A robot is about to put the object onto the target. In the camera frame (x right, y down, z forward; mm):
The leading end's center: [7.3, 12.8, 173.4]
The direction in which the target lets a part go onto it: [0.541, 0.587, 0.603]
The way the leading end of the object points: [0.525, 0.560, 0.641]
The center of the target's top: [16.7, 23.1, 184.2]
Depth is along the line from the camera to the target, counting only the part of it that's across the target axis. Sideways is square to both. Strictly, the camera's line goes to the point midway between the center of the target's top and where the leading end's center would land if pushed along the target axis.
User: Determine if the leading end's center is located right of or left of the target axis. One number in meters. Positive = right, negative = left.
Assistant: 0.0001
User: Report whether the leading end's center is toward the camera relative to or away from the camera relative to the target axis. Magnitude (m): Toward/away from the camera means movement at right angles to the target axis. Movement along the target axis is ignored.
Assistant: toward, 0.0002 m
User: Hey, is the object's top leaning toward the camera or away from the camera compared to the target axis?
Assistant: toward
